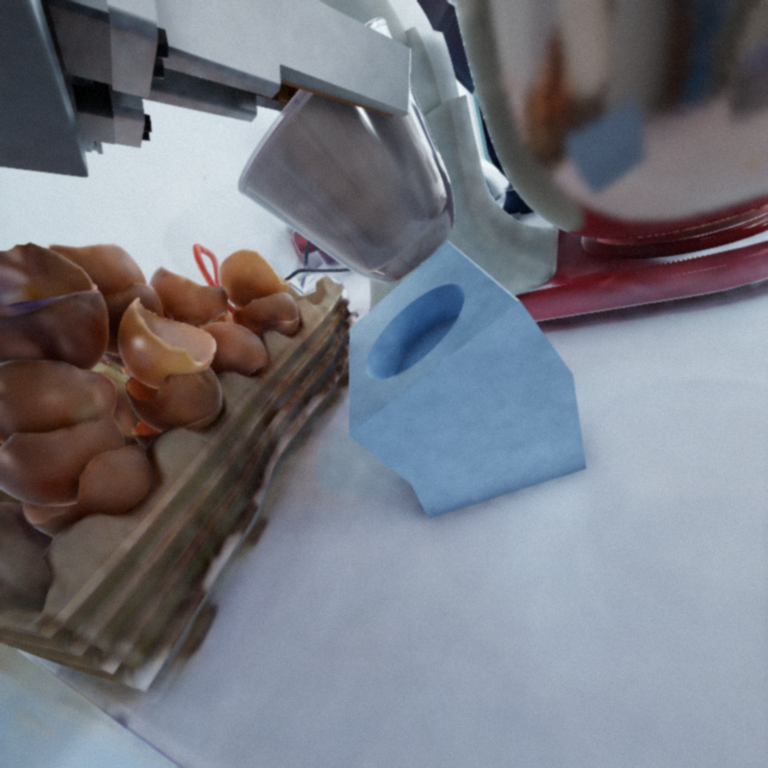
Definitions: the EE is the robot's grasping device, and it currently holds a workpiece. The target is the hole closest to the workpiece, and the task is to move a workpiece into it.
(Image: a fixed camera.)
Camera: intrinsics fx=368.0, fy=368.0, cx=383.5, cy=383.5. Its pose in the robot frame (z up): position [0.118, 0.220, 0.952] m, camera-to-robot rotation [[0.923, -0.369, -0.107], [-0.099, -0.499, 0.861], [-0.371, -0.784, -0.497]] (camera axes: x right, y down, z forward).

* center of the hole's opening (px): [411, 330]
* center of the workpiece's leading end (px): [417, 250]
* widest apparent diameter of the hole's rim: 128 px
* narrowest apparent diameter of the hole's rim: 49 px
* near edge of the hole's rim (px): [426, 354]
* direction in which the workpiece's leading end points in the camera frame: [0.66, 0.62, 0.43]
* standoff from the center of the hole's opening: 22.2 mm
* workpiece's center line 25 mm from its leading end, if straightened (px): [377, 201]
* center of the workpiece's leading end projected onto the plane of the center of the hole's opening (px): [448, 288]

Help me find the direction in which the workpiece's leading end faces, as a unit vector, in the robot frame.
[0.34, 0.00, -0.94]

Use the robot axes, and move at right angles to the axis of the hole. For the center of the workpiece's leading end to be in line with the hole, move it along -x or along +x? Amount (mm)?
22.1 mm -x

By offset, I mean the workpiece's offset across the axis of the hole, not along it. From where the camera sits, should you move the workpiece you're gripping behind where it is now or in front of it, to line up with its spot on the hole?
In front

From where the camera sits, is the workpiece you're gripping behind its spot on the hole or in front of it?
Behind

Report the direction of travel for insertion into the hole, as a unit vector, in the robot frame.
[0.34, 0.00, -0.94]

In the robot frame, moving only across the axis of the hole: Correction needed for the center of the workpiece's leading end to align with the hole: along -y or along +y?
-y

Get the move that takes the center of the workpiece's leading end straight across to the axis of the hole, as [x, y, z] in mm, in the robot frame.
[-22.1, -8.7, -8.1]
